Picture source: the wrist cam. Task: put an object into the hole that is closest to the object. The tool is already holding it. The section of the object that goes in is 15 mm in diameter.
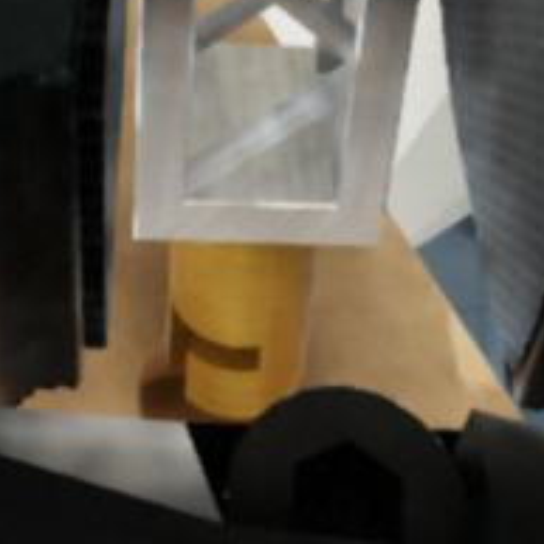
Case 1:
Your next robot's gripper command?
Tilt the object's tail end 13° right and 11° down in the image, pivoting on its leading end. Move the object 2.2 mm down in the image. Then guide it straight in.
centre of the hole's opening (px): (219, 400)
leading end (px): (234, 360)
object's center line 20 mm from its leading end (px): (245, 229)
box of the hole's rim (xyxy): [139, 319, 299, 490]
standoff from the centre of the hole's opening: 5.0 mm
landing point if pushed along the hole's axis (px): (221, 381)
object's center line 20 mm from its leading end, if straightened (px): (293, 265)
